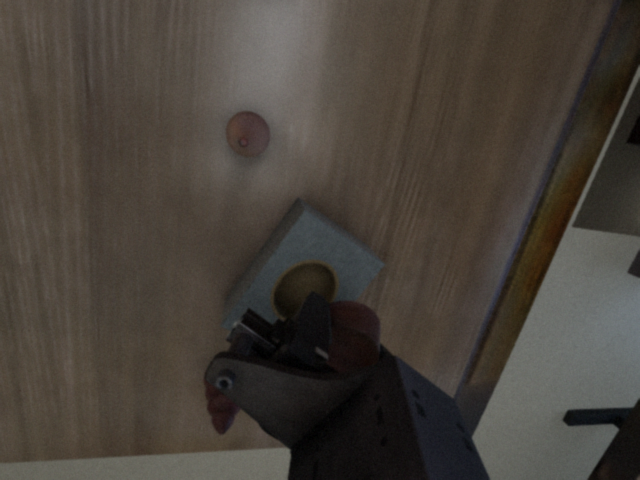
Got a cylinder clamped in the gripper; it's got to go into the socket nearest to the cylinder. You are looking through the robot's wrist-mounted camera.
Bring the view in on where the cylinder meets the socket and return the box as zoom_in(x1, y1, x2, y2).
zoom_in(230, 220, 440, 430)
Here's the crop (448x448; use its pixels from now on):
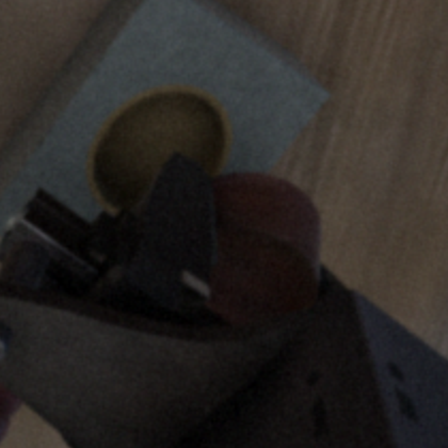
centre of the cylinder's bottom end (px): (242, 231)
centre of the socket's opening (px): (160, 155)
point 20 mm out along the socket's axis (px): (170, 193)
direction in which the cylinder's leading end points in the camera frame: [0.21, -0.49, 0.85]
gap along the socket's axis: 37.6 mm
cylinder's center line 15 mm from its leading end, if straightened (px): (260, 273)
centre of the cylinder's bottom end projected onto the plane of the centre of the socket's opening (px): (210, 153)
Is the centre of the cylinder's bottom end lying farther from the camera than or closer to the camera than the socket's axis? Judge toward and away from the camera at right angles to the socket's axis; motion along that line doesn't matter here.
farther
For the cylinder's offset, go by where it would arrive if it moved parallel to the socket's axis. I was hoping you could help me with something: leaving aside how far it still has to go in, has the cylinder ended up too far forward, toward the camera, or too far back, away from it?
back
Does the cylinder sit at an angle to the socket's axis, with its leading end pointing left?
no
